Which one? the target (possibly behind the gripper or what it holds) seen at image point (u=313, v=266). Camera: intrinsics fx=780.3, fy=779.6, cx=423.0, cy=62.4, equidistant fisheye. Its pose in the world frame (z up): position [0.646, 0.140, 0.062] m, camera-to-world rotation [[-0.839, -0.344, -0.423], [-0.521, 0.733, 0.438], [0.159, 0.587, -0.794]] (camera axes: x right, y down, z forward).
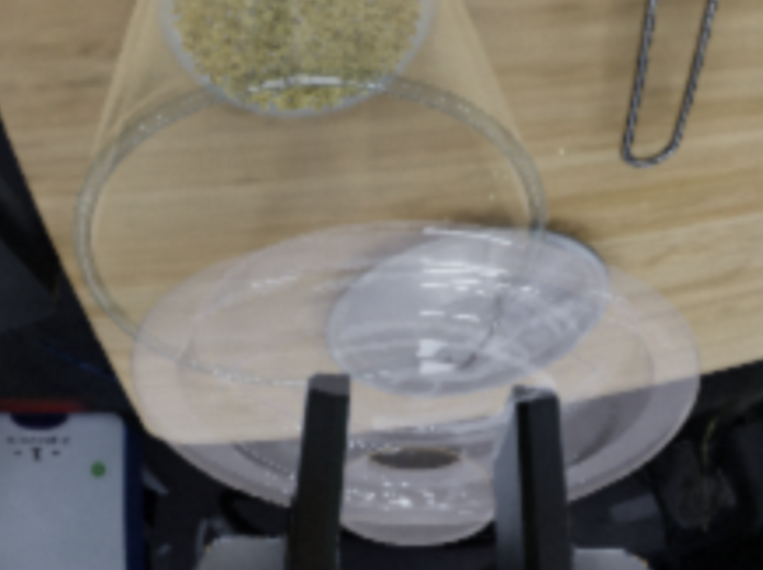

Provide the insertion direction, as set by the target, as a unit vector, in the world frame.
[0.00, 0.00, -1.00]

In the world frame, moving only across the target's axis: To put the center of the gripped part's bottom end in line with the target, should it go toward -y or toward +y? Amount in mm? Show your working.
Move to the right ≈ -15.5 mm, along [-0.84, -0.54, 0.00]
Move further from the camera ≈ -7.0 mm, along [-0.54, 0.84, 0.00]
y: -15.5 × -0.54 + -7.0 × 0.84 = 2.5 mm
=> 2.5 mm +y

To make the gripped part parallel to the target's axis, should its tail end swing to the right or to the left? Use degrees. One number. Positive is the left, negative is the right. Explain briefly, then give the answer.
Leading end at [415, 359]
30 mm back along its center line: [413, 521]
If it were straight, that would be at [446, 519]
The difference has a component of 32.5 px to the left
At about 6.67 px/mm, that's 32.5 / 6.67 = 4.9 mm
Its tail end leans asin(4.9 / 30) = 9° that way, so its leading end points to the right
=> -9

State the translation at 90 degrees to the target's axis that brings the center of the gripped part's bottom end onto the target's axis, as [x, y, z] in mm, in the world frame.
[16.8, 2.5, 0.0]

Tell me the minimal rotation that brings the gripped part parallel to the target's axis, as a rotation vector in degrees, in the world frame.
[5, -8, 0]

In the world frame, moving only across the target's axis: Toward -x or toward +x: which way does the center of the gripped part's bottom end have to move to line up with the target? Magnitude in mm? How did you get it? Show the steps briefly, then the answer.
Move to the right ≈ -15.5 mm, along [-0.84, -0.54, 0.00]
Move further from the camera ≈ -7.0 mm, along [-0.54, 0.84, 0.00]
x: -15.5 × -0.84 + -7.0 × -0.54 = 16.8 mm
=> 16.8 mm +x

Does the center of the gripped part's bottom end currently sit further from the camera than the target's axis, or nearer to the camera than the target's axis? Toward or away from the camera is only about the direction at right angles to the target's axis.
further

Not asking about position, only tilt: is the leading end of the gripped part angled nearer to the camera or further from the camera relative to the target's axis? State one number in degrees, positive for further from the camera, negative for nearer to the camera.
0
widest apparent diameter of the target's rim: 443 px
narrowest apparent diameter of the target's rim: 288 px
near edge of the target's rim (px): [281, 90]
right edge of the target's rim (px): [534, 236]
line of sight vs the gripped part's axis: 58°
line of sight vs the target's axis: 51°
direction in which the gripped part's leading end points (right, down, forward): [0.00, -0.59, 0.80]
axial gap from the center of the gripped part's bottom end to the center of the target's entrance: 17.8 mm
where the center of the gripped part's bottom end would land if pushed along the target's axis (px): [400, 279]
